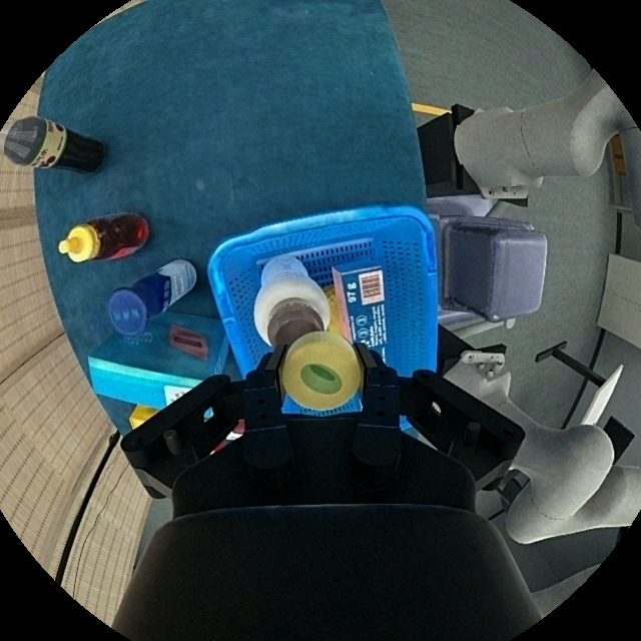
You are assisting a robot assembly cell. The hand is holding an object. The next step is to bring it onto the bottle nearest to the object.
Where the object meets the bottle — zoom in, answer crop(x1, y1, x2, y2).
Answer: crop(240, 280, 380, 420)
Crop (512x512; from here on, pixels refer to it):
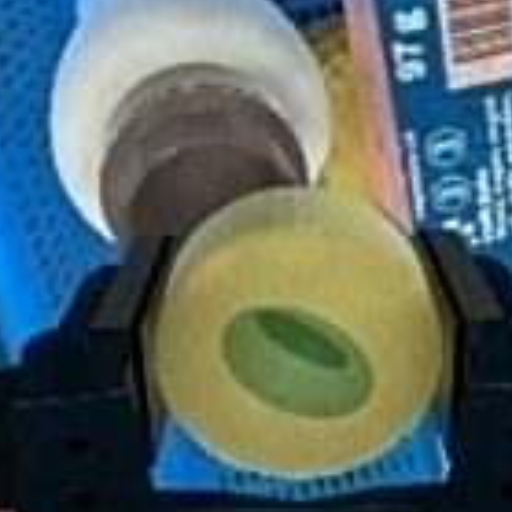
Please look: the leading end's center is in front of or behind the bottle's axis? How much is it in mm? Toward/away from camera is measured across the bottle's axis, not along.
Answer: 2.3 mm behind
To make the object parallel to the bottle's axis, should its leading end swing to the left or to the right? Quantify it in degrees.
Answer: 8 degrees left
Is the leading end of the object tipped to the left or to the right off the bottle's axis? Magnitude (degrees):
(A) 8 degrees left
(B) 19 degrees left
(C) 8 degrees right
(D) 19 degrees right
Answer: C
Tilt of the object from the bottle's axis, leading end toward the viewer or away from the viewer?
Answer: Away
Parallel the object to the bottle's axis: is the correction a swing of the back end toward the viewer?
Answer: No
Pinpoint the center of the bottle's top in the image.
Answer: (213, 223)
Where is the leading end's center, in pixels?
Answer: (296, 307)
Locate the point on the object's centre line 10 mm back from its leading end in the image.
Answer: (297, 337)
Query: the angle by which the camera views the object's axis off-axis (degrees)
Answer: 26
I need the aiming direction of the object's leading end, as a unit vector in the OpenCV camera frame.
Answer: [-0.01, -0.28, 0.96]
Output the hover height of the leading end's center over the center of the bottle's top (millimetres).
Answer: 31.9
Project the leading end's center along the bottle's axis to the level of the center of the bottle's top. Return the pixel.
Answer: (266, 219)
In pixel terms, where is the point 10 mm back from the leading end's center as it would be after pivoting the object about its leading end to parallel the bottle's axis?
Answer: (309, 342)
